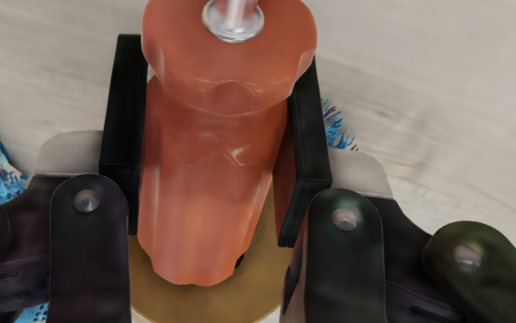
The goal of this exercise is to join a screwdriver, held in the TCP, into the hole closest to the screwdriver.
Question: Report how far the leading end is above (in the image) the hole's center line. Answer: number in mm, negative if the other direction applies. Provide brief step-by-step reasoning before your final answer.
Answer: Leading end at (192, 239), hole at (203, 221)
Gap along the axis ≈ 5.6 mm
Pushed straight in, it lands at (191, 244)
Its miss has a component of 22.5 px down in the image
Scale that way ≈ 3.57 px/mm
Offset = 22.5 / 3.57 = 6.3 mm
=> -6.3
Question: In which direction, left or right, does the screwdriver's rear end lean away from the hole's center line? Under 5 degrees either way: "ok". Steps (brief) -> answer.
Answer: Leading end at (192, 239)
50 mm back along its center line: (211, 135)
If it were straight, that would be at (204, 186)
The difference has a component of 8.6 px right
At about 4.89 px/mm, that's 8.6 / 4.89 = 1.8 mm
Its rear end leans asin(1.8 / 50) = 2° that way, so its leading end points left
=> ok
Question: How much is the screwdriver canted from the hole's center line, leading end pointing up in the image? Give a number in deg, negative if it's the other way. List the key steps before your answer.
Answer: Leading end at (192, 239)
50 mm back along its center line: (211, 135)
If it were straight, that would be at (204, 186)
The difference has a component of 53.1 px up in the image
At about 4.66 px/mm, that's 53.1 / 4.66 = 11.4 mm
Its rear end leans asin(11.4 / 50) = 13° that way, so its leading end points down in the image
=> -13
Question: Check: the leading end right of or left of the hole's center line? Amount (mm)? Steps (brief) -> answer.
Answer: Leading end at (192, 239), hole at (203, 221)
Gap along the axis ≈ 5.6 mm
Pushed straight in, it lands at (191, 244)
Its miss has a component of 11.8 px left
Scale that way ≈ 3.59 px/mm
Offset = 11.8 / 3.59 = 3.3 mm
=> 3.3 mm left
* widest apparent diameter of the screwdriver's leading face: 99 px
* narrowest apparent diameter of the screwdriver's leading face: 90 px
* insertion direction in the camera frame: [-0.02, 0.40, 0.92]
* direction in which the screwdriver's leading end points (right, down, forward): [-0.05, 0.60, 0.80]
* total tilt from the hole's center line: 13 degrees
